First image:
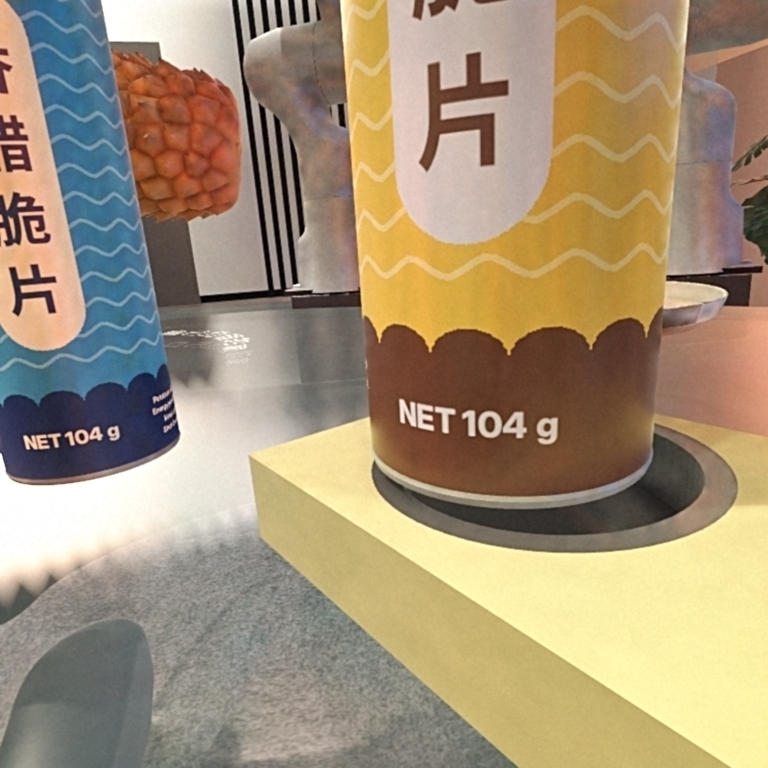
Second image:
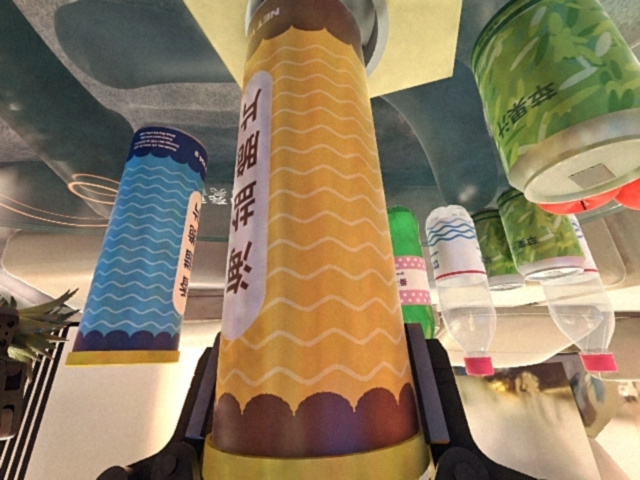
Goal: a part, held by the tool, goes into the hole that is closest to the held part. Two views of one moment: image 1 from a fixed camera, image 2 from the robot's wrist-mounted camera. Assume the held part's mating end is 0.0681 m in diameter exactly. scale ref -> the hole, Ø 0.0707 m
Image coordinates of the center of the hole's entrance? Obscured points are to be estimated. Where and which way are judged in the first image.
[539, 458]

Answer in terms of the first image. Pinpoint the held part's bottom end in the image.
[504, 443]

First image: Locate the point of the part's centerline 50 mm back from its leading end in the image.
[504, 240]

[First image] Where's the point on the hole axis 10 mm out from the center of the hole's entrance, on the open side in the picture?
[539, 420]

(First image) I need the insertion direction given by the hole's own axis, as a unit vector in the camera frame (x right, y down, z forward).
[0.07, 0.96, 0.26]

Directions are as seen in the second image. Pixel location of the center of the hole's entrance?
[317, 41]

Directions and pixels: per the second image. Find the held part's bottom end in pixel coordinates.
[304, 52]

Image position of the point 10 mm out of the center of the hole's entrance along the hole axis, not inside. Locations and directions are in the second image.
[317, 52]

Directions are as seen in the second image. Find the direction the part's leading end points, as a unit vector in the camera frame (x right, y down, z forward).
[-0.04, -0.92, 0.39]

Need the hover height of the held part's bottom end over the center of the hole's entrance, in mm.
2.3 mm

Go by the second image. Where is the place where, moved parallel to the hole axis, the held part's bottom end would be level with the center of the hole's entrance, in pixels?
[304, 50]

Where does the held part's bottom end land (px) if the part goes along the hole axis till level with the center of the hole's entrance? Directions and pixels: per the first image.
[504, 451]

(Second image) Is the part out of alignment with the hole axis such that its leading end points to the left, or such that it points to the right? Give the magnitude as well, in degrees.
Left, 1.1 deg

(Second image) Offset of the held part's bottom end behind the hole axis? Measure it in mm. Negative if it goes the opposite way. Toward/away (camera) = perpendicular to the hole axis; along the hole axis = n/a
5.0

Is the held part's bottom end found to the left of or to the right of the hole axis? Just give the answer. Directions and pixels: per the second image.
Left

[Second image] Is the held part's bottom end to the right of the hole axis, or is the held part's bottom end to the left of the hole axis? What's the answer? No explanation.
Left

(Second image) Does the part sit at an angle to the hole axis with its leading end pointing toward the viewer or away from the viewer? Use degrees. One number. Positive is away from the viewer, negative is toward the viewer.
0.5

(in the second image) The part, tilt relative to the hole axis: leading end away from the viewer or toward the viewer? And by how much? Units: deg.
Away, 0.5 deg

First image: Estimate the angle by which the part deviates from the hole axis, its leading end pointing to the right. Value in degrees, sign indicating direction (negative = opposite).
-1.0
